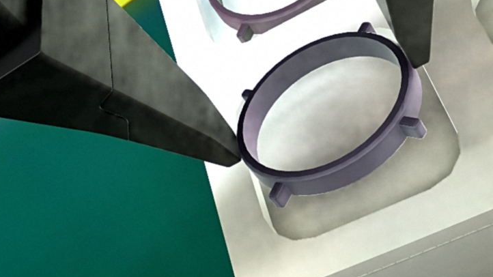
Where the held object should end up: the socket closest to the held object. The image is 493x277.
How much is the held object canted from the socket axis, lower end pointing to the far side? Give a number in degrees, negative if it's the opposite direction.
-11
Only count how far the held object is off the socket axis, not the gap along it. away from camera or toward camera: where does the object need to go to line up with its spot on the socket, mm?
away from camera, 1 mm
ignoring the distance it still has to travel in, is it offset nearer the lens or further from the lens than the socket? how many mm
nearer the lens, 1 mm
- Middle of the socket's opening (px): (337, 129)
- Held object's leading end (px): (331, 120)
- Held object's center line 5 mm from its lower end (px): (322, 107)
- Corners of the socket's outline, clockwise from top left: (227, 98), (398, 13), (477, 169), (273, 255)
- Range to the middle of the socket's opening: 21.3 cm
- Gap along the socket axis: 6 mm
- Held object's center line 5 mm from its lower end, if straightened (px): (324, 109)
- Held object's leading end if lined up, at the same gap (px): (330, 117)
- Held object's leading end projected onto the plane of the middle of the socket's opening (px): (338, 132)
